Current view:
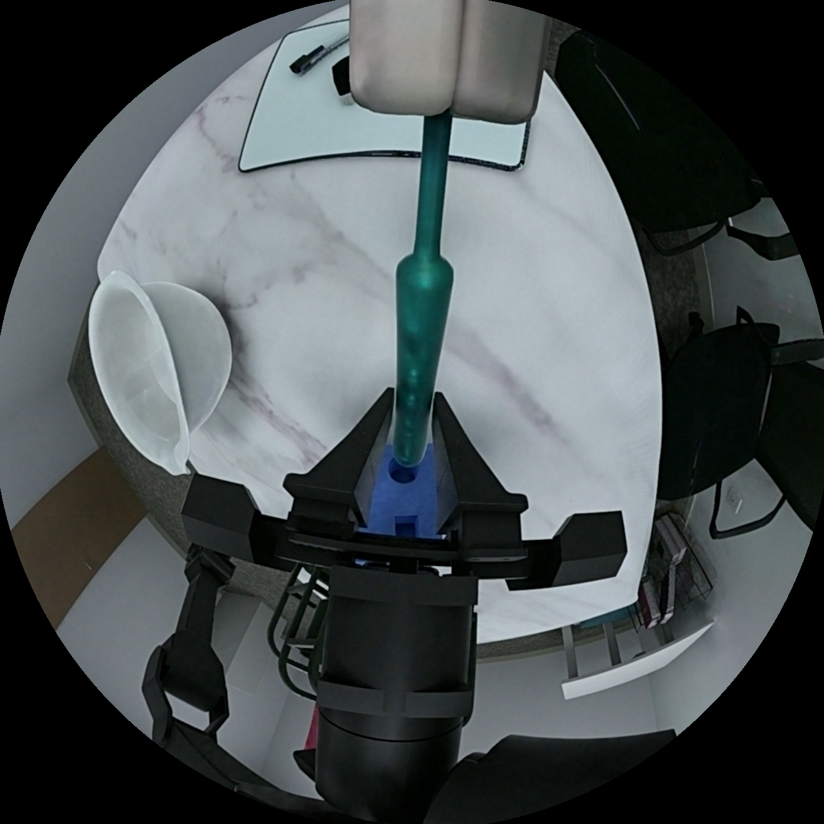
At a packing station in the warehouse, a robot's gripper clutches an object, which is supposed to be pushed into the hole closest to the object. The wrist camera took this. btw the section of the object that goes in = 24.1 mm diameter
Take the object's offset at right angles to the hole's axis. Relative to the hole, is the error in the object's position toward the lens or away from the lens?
Toward the lens

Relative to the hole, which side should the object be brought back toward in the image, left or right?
Left

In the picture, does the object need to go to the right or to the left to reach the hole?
It needs to go to the left.
